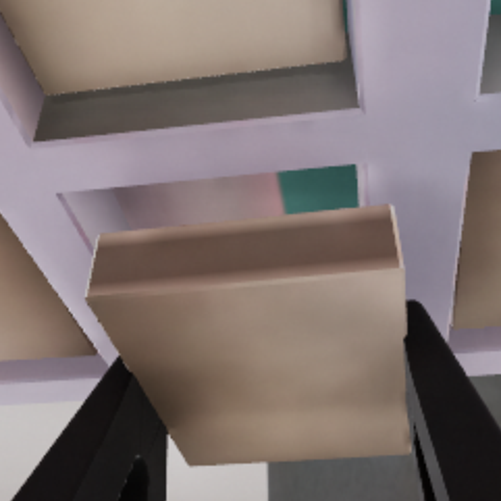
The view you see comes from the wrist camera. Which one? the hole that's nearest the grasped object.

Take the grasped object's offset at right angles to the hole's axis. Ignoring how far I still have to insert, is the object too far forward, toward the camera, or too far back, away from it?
It's too far forward.
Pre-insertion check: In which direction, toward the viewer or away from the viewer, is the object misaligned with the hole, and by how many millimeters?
Toward the viewer, 1.8 mm
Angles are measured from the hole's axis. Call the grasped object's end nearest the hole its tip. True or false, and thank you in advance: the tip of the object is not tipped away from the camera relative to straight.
False
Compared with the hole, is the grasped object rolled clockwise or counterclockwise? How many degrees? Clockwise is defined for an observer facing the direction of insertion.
Counterclockwise, 1°
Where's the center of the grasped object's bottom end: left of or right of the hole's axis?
Right
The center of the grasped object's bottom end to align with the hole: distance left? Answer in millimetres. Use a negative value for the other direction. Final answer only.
4.6
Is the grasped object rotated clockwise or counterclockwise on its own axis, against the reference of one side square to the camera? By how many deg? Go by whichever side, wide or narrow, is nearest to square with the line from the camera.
Counterclockwise, 8°
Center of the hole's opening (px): (242, 289)
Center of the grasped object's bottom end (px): (272, 326)
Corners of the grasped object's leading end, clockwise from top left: (96, 232), (393, 201), (403, 395), (191, 410)
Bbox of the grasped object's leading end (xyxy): [96, 201, 403, 410]
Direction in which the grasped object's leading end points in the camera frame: [0.01, -0.71, 0.71]
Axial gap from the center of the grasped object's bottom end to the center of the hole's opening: 7.4 mm
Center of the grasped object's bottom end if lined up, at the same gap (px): (242, 332)
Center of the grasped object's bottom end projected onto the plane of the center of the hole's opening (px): (271, 282)
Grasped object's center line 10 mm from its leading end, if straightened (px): (274, 391)
